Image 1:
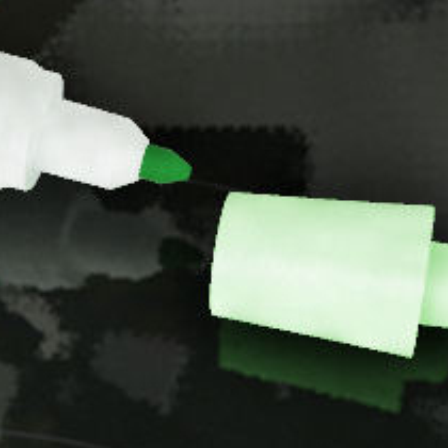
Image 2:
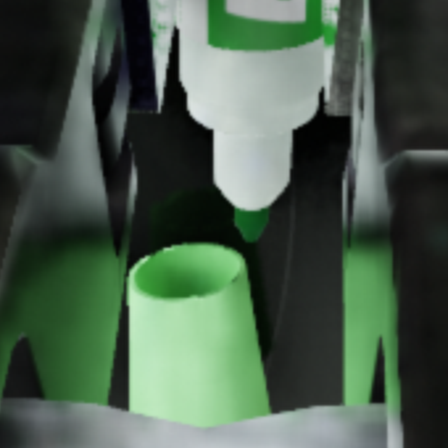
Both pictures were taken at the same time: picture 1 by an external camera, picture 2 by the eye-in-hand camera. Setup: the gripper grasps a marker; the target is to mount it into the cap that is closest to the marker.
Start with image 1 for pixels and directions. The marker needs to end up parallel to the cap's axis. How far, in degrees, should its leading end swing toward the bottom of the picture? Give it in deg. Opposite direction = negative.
-8
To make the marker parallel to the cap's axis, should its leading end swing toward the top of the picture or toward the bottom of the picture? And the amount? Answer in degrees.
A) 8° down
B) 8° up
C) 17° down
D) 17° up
B
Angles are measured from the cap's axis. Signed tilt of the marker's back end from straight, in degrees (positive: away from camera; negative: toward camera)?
-6°
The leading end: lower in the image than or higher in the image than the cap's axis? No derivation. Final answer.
Higher
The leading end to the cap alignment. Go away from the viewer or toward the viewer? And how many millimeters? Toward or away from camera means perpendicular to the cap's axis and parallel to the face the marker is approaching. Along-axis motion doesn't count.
Toward, 1 mm
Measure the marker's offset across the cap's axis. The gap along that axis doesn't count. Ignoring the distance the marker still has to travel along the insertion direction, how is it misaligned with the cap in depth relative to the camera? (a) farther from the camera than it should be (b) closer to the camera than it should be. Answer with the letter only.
a
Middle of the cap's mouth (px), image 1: (222, 253)
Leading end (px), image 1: (190, 173)
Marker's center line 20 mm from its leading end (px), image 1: (37, 131)
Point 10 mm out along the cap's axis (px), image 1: (141, 242)
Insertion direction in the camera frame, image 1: [0.93, 0.14, -0.33]
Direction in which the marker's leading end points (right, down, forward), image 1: [0.93, 0.28, -0.22]
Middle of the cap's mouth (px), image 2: (187, 270)
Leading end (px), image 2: (251, 239)
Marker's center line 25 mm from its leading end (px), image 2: (253, 59)
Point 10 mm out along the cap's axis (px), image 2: (180, 199)
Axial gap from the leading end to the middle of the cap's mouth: 5 mm
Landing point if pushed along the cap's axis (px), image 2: (254, 278)
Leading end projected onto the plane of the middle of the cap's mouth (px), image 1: (233, 178)
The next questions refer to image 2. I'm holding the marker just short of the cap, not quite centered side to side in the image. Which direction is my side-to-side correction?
Leftward.
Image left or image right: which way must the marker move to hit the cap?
Image left
